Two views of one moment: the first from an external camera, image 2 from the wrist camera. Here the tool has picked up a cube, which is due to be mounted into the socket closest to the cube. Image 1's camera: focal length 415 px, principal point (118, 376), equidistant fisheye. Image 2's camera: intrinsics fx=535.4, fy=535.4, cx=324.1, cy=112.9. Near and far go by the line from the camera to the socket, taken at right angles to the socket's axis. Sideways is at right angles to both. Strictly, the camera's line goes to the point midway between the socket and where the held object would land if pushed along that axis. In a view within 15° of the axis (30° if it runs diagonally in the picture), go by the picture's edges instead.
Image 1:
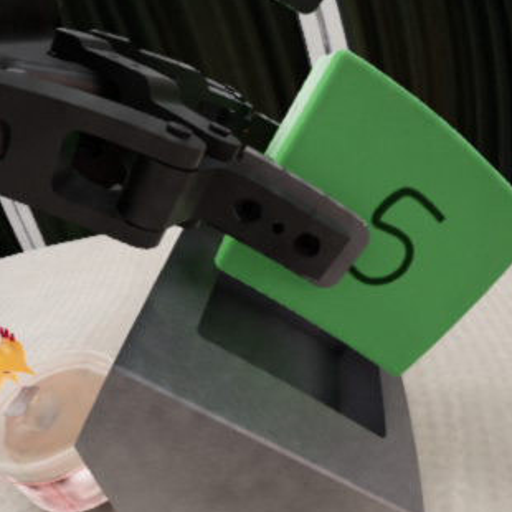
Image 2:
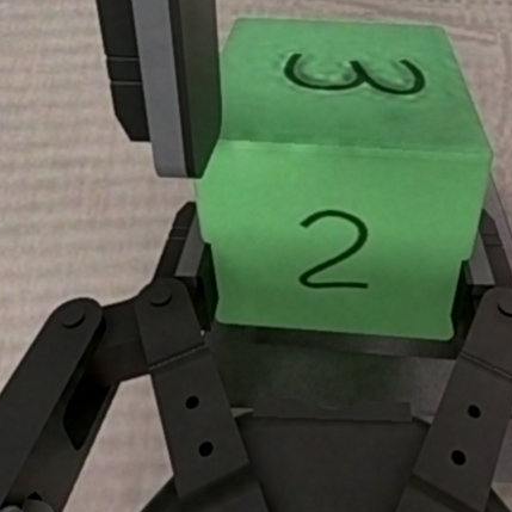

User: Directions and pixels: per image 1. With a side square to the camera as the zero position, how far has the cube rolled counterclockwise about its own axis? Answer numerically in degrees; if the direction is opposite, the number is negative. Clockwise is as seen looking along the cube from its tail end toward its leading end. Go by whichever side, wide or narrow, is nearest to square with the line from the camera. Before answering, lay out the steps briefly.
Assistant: Across its leading end, its midline runs from (225, 221) to (387, 323)
Square to the camera, that would run from (234, 211) to (389, 340)
So it's rolled about 20° counterclockwise
=> 20
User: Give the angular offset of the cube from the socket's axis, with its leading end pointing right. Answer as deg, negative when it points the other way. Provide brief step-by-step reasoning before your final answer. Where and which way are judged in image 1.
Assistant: Leading end at (314, 273)
50 mm back along its center line: (394, 163)
If it were straight, that would be at (393, 162)
The difference has a component of 2.1 px right
At about 3.17 px/mm, that's 2.1 / 3.17 = 0.7 mm
Its tail end leans asin(0.7 / 50) = 1° that way, so its leading end points left
=> -1
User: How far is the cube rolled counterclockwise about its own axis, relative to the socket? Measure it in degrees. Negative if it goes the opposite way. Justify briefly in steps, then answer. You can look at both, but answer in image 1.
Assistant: Across its leading end, its midline runs from (225, 221) to (387, 323)
Matched to the socket, that would run from (225, 221) to (388, 323)
So it's rolled about 1° counterclockwise
=> 1
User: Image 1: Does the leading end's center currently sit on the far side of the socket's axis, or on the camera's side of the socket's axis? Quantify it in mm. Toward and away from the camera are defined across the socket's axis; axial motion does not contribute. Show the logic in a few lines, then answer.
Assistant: Image 1: leading end at (314, 273), socket at (306, 324)
Image 2: leading end at (333, 243), socket at (355, 259)
Let g be the gap along the axis, d the offset away from image 1's camera, and s the offset to the right in image 1
s ≈ -9.3 mm
In image 1 it looks 16.2 mm out along the axis: 0.89 g + 0.46 d + 0.02 s = 16.2
In image 2 it looks -8.0 mm across the axis (right is positive): -0.95 d + 0.31 s = -8.0
Solving: g = 15.6 mm, d = 5.4 mm
=> 5.4 mm to the far side
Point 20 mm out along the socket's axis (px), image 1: (338, 285)
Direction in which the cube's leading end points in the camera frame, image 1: [-0.32, 0.59, 0.74]
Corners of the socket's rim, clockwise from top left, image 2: (269, 187), (440, 191), (475, 360), (239, 351)
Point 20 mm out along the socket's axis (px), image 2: (357, 221)
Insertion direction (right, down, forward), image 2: [0.00, 0.83, 0.55]
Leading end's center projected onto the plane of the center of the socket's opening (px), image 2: (333, 273)
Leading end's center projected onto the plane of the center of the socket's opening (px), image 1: (291, 303)
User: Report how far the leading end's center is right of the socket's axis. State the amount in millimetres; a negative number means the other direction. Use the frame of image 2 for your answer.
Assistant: -8.2
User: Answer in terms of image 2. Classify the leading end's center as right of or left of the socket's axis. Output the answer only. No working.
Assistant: Left
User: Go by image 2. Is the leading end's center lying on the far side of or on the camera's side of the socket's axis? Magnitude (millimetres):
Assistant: 6.9 mm to the camera's side
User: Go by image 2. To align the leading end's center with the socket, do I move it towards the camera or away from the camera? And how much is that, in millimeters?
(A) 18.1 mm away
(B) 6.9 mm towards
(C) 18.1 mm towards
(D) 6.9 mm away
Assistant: D
